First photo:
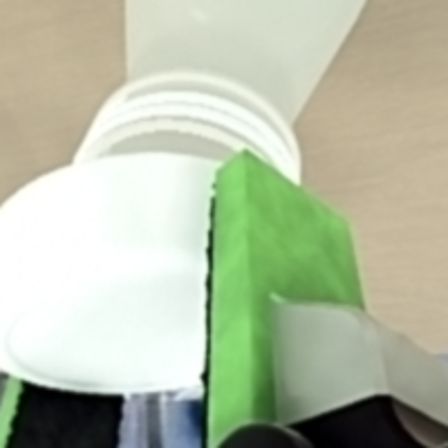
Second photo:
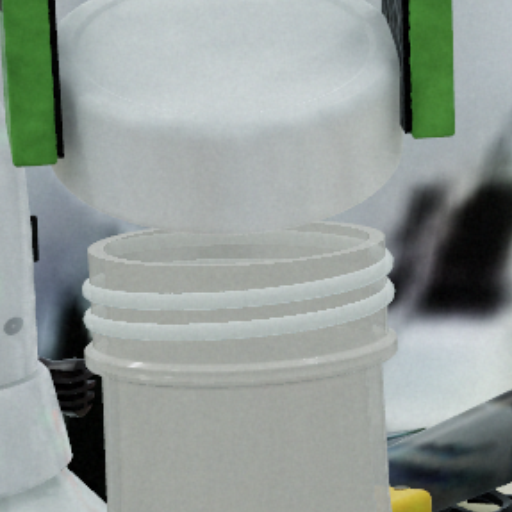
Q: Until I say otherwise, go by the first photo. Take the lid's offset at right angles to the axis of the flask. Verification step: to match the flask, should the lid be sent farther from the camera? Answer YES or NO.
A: YES
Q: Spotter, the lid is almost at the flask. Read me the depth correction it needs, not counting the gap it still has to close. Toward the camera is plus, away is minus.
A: -2.3 mm
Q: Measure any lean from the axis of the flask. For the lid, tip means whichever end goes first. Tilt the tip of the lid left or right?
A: Right
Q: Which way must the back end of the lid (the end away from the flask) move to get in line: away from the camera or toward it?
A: Toward it
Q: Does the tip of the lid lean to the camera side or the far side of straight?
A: It leans to the camera side, by 11°.
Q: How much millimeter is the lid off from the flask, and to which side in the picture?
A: 4.7 mm to the left
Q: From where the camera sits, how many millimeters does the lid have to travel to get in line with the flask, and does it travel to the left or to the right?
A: 4.7 mm, to the right
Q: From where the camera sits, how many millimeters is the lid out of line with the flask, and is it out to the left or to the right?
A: 4.7 mm, to the left
